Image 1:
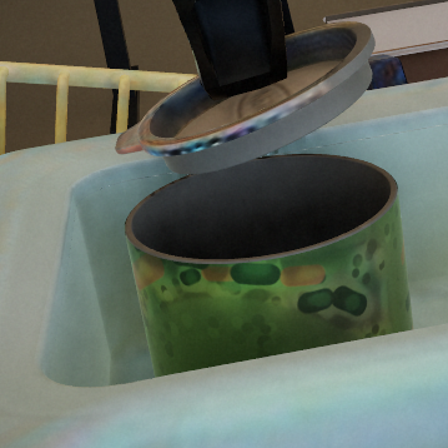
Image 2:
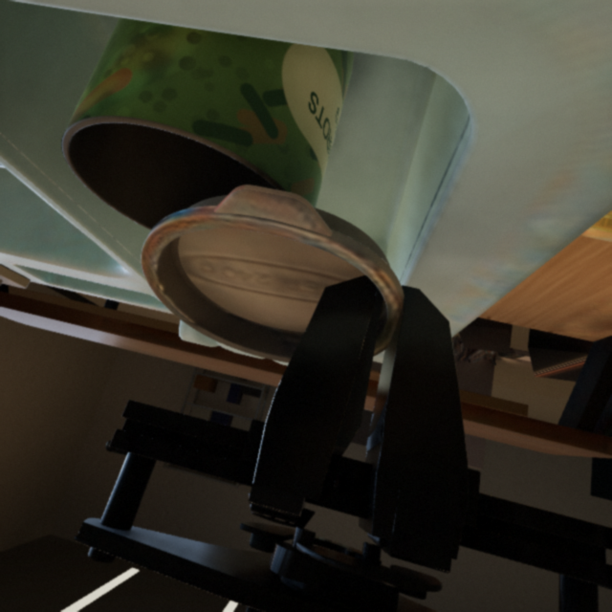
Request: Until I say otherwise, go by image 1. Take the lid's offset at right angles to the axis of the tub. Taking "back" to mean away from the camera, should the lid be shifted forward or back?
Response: forward
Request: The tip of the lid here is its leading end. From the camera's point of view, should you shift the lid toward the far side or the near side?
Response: The near side
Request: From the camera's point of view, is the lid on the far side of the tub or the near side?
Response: The far side
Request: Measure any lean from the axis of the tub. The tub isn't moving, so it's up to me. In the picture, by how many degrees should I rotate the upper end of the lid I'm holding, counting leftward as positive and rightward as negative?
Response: -15°
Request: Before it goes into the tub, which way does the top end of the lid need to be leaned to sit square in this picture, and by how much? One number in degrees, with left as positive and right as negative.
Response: -15°
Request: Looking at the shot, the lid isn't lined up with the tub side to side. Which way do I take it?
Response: Left
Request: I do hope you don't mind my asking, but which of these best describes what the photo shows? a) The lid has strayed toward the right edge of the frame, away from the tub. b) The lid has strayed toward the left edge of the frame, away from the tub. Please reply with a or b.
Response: a
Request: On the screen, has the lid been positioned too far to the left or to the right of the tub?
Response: It has been positioned too far to the right.
